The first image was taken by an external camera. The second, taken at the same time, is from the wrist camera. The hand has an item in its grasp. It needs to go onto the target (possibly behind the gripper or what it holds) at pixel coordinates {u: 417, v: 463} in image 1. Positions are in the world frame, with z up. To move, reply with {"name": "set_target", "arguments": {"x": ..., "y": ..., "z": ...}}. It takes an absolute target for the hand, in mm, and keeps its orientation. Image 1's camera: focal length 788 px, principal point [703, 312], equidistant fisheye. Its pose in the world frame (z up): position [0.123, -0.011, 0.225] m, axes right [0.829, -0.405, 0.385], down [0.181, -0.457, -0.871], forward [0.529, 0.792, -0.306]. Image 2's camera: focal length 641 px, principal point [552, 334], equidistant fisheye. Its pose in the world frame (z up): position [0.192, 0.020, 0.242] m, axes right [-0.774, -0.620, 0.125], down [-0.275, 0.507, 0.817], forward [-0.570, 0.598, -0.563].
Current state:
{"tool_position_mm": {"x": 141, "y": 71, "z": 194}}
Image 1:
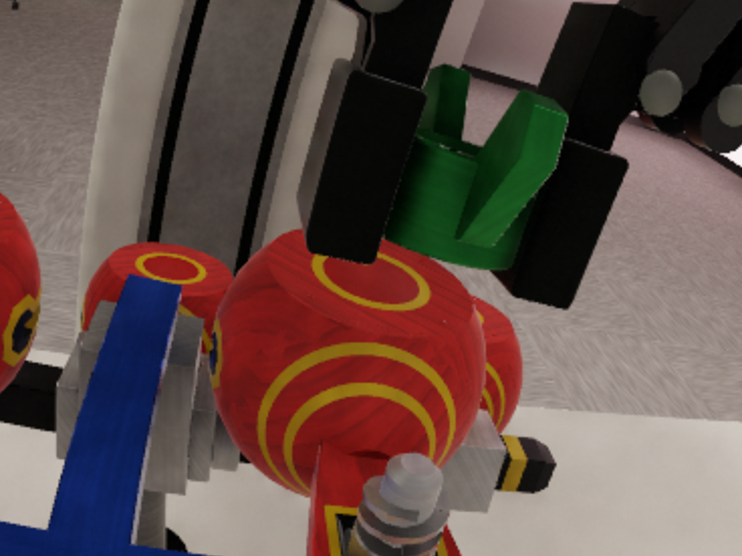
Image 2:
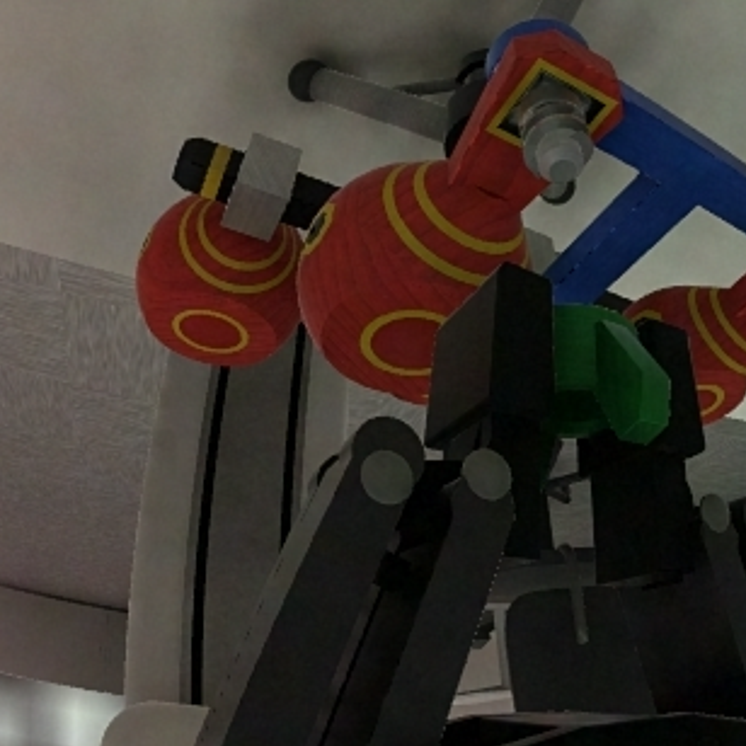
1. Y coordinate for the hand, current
71 mm
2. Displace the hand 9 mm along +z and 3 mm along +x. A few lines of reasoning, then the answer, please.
Now at {"x": 141, "y": 71, "z": 194}
Move by {"x": 3, "y": 0, "z": 9}
x: 141 + 3 = 144
y: 71 + 0 = 71
z: 194 + 9 = 203
Answer: {"name": "set_target", "arguments": {"x": 144, "y": 71, "z": 203}}
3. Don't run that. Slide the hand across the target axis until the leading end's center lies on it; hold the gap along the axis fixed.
{"name": "set_target", "arguments": {"x": 144, "y": 64, "z": 194}}
